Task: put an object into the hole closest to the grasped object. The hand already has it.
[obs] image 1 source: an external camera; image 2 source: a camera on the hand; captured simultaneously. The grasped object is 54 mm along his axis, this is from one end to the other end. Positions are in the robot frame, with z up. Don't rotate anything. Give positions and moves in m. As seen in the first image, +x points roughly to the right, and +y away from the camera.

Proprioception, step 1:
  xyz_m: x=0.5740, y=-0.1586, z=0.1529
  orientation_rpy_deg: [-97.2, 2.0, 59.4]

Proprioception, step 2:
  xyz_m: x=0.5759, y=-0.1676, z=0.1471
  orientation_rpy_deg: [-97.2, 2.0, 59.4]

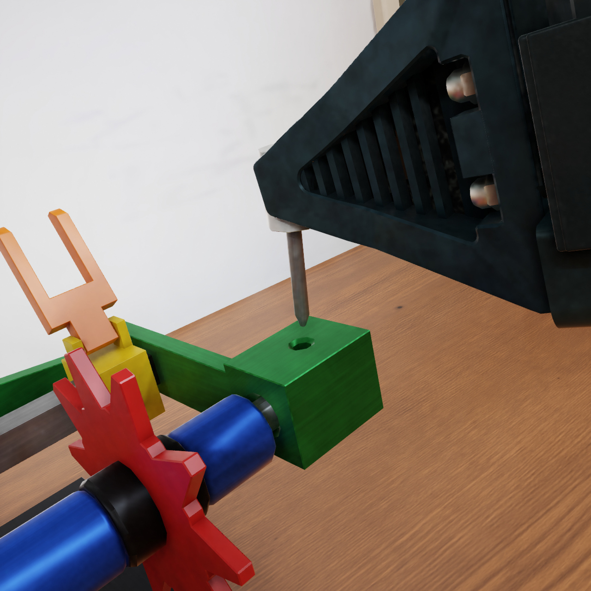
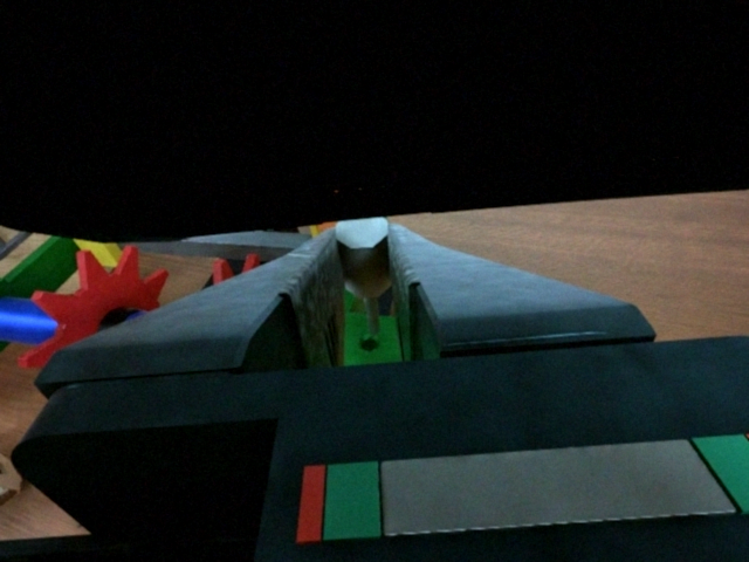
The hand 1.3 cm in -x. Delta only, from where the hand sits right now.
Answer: x=-0.0130, y=0.0000, z=0.0000
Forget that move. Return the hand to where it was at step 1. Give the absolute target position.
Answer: x=0.5740, y=-0.1586, z=0.1529
